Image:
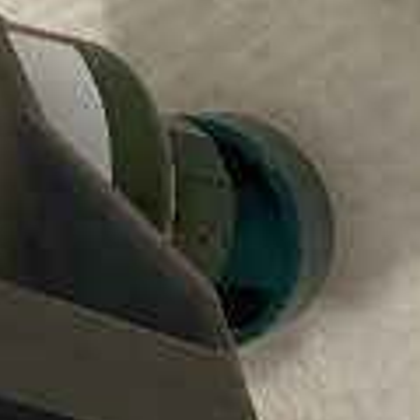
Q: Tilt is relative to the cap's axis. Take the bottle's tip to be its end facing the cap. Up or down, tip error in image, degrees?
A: Down 17°

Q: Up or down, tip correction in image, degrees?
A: Up 17°

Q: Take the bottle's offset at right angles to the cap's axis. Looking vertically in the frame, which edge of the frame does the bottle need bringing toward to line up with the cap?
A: The bottom edge

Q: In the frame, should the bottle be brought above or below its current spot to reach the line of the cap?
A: Below

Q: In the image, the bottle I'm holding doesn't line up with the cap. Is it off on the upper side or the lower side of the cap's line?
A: upper

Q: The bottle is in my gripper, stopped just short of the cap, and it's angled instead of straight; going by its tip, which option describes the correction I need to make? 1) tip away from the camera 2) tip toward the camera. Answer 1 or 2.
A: 1
